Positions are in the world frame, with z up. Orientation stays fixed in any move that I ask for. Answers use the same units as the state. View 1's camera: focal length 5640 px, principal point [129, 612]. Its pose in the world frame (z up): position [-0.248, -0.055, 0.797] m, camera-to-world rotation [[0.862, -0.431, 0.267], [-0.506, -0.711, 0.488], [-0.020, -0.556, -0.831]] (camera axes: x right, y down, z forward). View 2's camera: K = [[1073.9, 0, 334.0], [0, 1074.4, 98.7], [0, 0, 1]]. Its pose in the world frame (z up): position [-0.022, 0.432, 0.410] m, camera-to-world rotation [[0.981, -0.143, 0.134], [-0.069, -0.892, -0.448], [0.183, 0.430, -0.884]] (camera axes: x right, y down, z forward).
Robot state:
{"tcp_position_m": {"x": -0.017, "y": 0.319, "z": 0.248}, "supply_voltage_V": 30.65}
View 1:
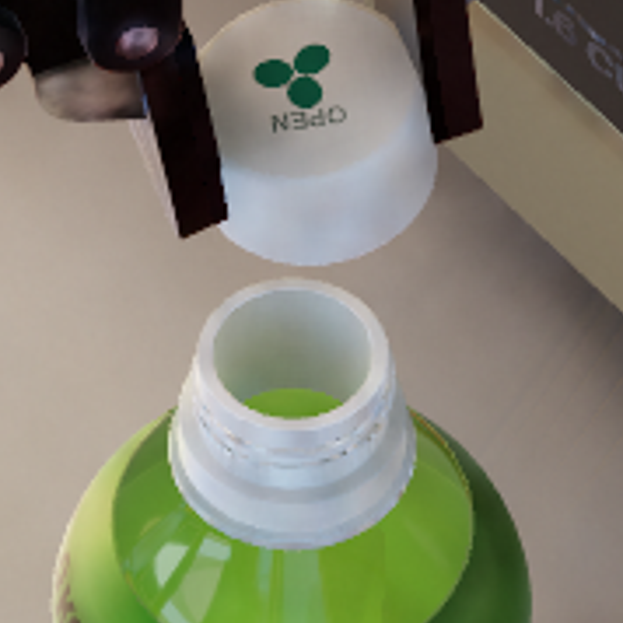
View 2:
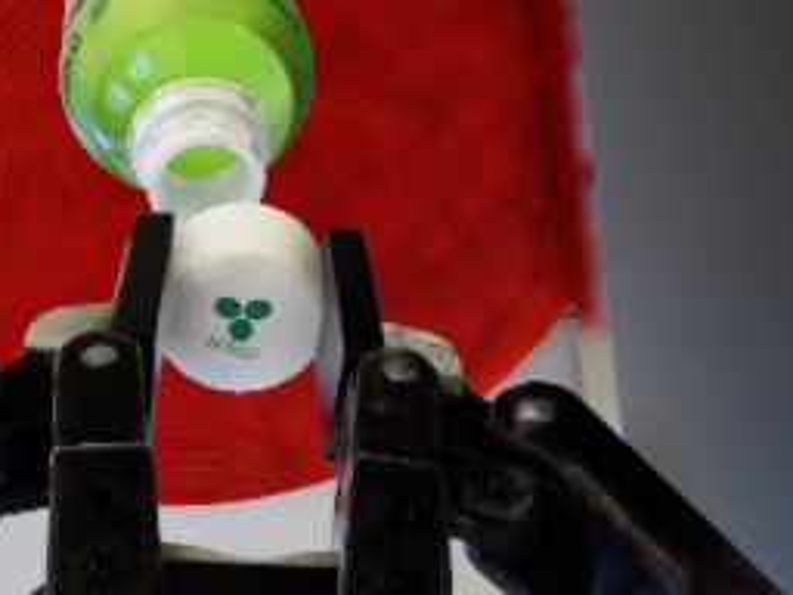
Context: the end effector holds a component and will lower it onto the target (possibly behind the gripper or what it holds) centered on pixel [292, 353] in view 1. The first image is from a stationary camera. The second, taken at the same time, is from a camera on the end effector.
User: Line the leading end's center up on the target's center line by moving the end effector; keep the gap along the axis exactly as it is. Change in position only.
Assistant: {"x": -0.004, "y": -0.001, "z": 0.000}

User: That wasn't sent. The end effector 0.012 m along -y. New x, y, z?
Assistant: {"x": -0.017, "y": 0.307, "z": 0.248}
